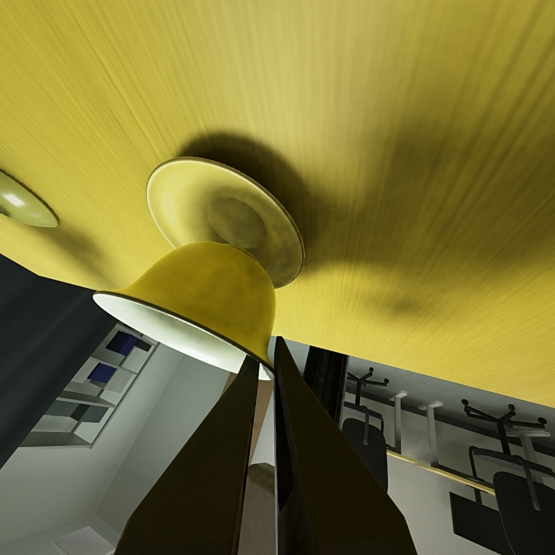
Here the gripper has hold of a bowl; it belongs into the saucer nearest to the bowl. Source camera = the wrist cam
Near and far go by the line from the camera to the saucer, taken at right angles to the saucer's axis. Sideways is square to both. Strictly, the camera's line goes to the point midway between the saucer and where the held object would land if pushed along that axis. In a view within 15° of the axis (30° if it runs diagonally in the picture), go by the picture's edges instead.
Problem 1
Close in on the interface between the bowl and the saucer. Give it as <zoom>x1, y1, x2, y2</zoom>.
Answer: <zoom>100, 10, 430, 340</zoom>
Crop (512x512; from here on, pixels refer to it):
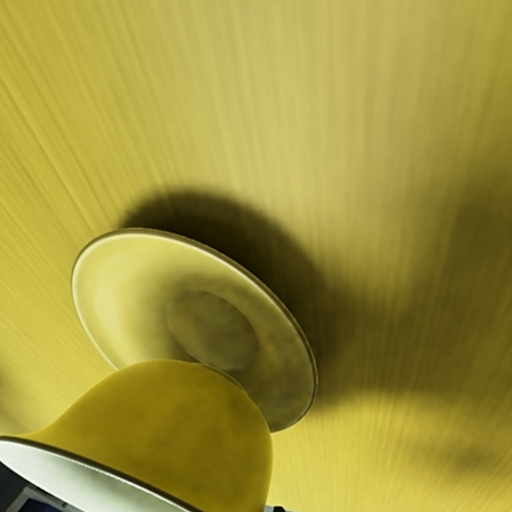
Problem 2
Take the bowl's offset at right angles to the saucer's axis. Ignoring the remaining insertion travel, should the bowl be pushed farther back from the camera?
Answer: No.
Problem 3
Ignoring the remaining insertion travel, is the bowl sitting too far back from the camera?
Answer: Yes.
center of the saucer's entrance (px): (193, 362)
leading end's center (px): (212, 391)
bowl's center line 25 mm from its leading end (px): (185, 441)
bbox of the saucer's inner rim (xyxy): [75, 239, 309, 432]
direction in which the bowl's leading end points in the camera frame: [0.31, -0.79, 0.53]
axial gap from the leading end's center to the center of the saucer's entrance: 0.8 mm
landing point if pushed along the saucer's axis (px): (213, 390)
